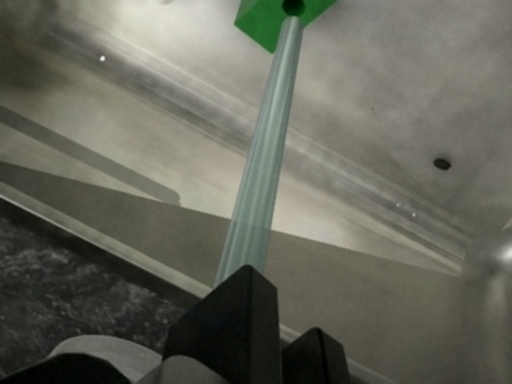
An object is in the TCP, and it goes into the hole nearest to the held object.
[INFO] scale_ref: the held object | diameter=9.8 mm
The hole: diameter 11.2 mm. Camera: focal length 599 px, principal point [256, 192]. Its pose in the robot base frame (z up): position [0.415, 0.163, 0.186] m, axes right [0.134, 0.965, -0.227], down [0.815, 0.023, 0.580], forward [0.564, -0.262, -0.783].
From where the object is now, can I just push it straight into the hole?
No. Tilt the object's rear end 21 deg away from the camera, pivoting on its leading end. Move the object 2 mm left and 3 mm away from the camera. Then slide it straight in.
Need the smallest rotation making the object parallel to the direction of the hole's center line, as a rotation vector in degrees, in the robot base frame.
[7, 19, -2]
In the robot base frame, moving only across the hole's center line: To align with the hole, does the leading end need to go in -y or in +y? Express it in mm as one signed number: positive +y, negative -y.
-3
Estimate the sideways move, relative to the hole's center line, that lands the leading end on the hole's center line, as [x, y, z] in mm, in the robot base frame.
[2.5, -2.6, -0.8]
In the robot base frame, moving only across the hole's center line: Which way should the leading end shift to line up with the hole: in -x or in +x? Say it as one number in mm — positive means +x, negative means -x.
2
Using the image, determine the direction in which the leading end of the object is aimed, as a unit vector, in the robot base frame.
[0.04, -0.12, -0.99]
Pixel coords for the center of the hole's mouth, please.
[293, 6]
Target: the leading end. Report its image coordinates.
[292, 26]
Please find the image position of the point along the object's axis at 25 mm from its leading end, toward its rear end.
[288, 45]
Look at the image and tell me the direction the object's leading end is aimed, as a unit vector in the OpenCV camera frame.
[0.12, -0.54, 0.83]
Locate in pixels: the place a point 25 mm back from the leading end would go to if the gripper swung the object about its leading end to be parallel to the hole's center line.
[284, 63]
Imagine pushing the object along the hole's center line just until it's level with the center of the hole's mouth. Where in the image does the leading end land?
[298, 1]
